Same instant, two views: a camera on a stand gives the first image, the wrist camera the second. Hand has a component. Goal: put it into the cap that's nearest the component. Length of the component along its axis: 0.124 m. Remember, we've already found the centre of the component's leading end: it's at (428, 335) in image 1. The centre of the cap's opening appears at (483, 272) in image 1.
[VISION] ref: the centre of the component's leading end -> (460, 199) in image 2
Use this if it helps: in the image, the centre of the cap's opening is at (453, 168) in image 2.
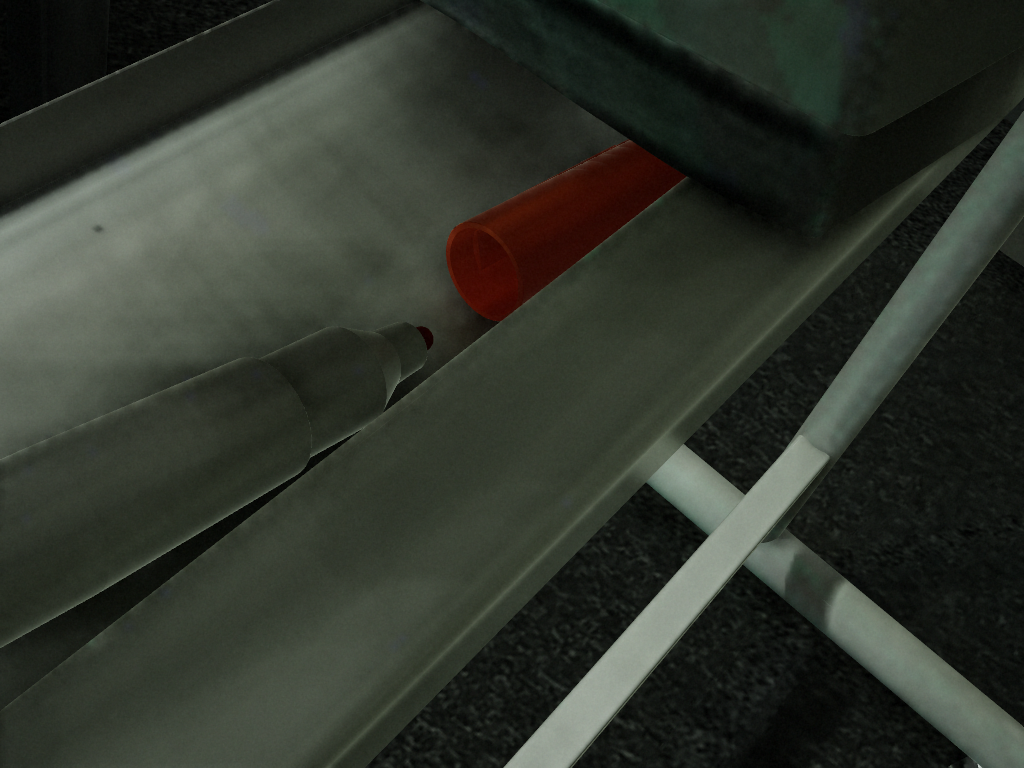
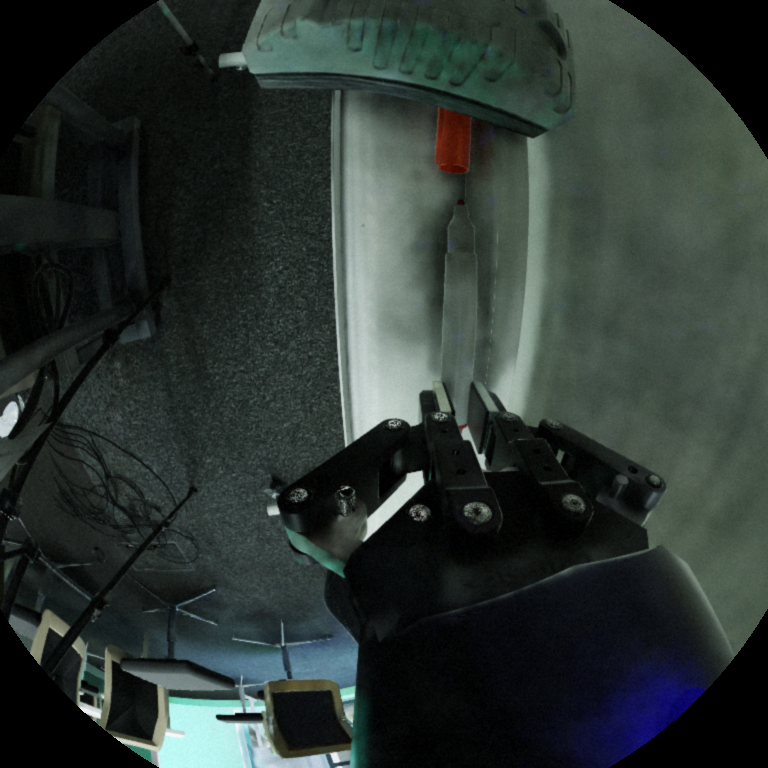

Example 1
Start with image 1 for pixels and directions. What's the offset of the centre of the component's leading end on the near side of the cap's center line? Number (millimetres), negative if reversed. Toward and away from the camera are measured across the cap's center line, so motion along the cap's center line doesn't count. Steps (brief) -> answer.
Image 1: leading end at (428, 335), cap at (483, 272)
Image 2: leading end at (460, 199), cap at (453, 168)
Let g be the gap along the axis, d the offset away from image 1's camera, and s the offset downward in image 1
s ≈ 4.0 mm
In image 1 it looks 10.9 mm out along the axis: 0.79 g + 0.61 d - 0.01 s = 10.9
In image 2 it looks 5.0 mm across the axis (right is positive): -0.84 d + 0.54 s = 5.0
Solving: g = 16.5 mm, d = -3.4 mm
=> 3.4

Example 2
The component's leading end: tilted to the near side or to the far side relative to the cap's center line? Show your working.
If it were straight, the component would be seen about 56° from end-on
It's seen about 48° from end-on
Its tail end leans 56 - 48 = 8° to the near side, so its leading end points to the far side
=> Far side

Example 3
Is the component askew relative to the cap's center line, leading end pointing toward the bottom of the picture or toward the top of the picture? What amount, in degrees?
Down, 2°
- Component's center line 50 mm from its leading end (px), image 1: (133, 484)
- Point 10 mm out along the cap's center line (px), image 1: (435, 298)
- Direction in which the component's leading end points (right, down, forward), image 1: [0.61, -0.36, 0.70]
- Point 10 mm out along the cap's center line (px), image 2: (452, 186)
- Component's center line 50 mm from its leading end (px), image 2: (460, 293)
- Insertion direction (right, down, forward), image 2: [0.09, -0.92, -0.37]
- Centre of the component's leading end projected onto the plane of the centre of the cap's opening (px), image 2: (463, 170)
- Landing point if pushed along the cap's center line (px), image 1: (509, 289)
